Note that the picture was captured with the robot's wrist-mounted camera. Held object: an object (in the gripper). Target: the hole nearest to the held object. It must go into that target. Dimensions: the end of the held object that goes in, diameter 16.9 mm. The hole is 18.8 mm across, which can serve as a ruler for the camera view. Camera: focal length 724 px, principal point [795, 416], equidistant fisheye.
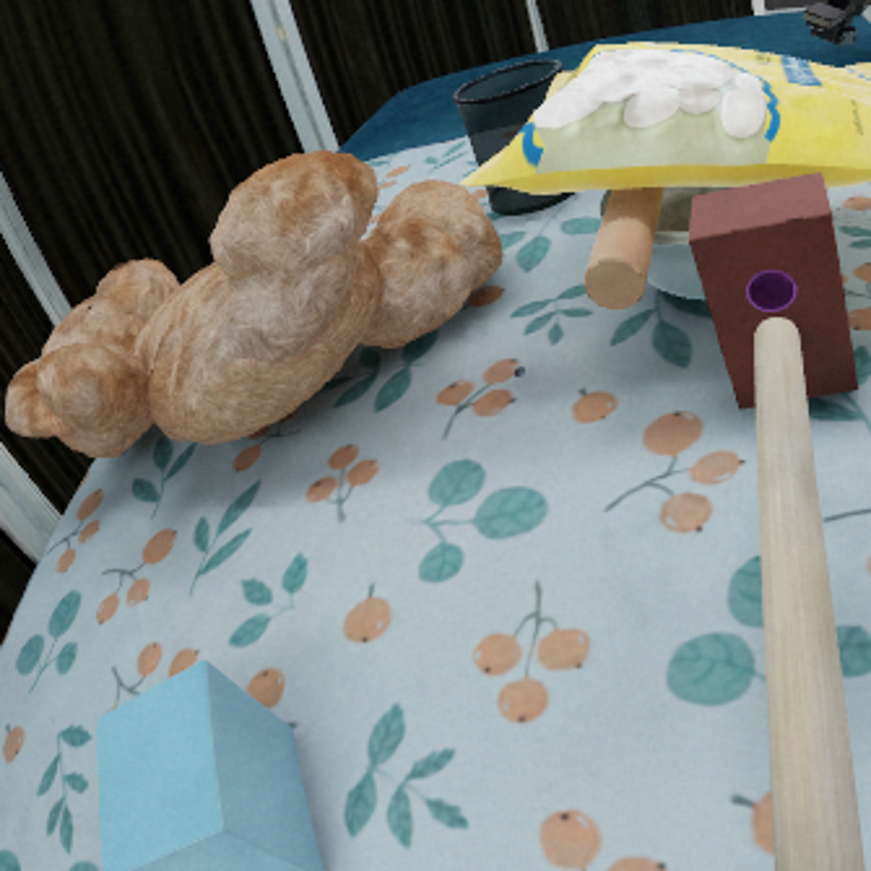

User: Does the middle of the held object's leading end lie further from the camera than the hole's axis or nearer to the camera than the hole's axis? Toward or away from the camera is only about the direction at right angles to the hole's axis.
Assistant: nearer
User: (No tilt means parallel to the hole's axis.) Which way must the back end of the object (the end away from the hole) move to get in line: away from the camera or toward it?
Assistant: Away from the camera
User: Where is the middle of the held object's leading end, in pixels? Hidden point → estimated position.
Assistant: [776, 336]
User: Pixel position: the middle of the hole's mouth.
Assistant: [771, 291]
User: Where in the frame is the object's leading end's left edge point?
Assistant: [754, 338]
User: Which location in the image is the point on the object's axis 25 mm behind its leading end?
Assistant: [779, 372]
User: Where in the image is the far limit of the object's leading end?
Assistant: [778, 355]
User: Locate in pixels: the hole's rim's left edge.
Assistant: [749, 293]
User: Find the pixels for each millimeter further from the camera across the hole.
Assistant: 2.0
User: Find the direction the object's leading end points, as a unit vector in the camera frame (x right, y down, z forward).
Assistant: [-0.06, -0.59, 0.80]
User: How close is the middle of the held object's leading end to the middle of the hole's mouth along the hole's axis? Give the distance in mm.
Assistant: 37 mm
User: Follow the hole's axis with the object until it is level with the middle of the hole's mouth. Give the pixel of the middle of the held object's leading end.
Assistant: [772, 282]
